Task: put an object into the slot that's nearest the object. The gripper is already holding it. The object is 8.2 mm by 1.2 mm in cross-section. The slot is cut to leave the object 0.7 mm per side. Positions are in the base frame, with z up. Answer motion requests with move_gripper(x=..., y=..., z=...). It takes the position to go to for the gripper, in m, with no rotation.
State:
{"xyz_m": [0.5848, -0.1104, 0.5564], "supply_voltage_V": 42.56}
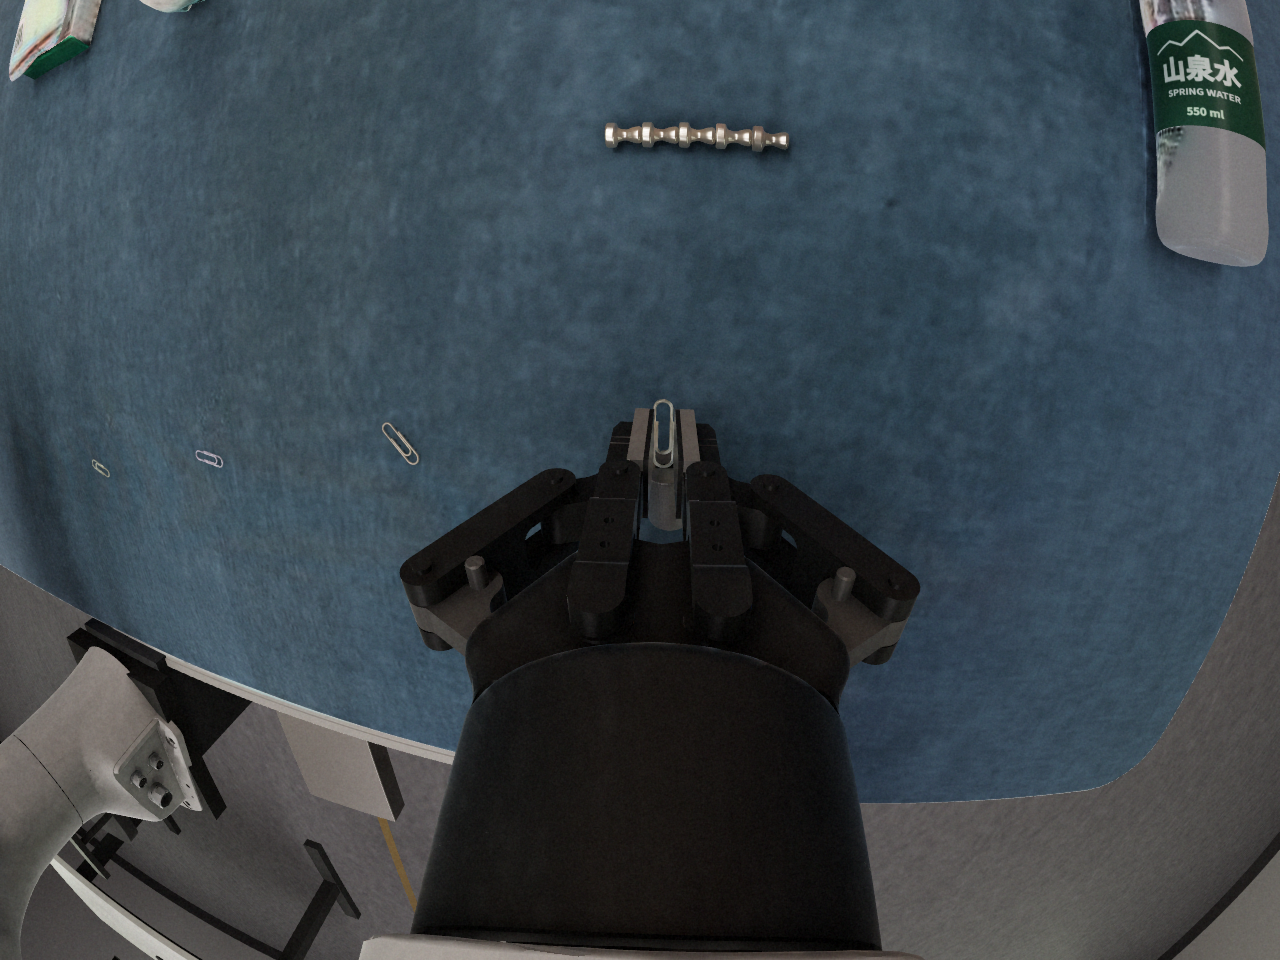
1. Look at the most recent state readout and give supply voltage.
42.56 V
